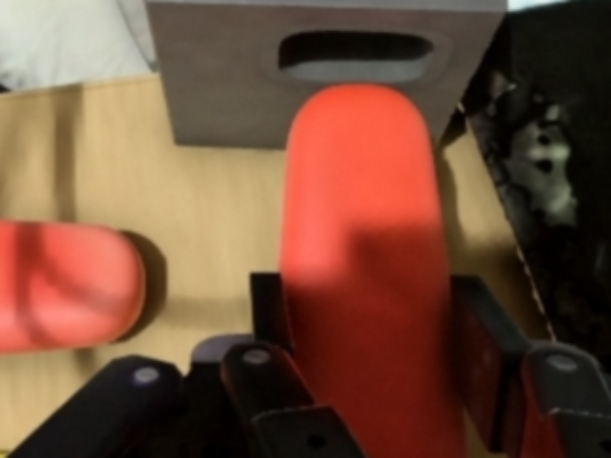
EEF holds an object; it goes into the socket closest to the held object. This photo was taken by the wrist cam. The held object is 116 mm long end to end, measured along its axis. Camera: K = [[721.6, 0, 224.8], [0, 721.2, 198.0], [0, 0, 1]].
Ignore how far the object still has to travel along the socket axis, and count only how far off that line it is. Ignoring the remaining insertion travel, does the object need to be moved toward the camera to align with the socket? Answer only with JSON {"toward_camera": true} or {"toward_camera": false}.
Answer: {"toward_camera": true}

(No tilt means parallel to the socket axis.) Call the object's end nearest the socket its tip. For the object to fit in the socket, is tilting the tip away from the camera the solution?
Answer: Yes
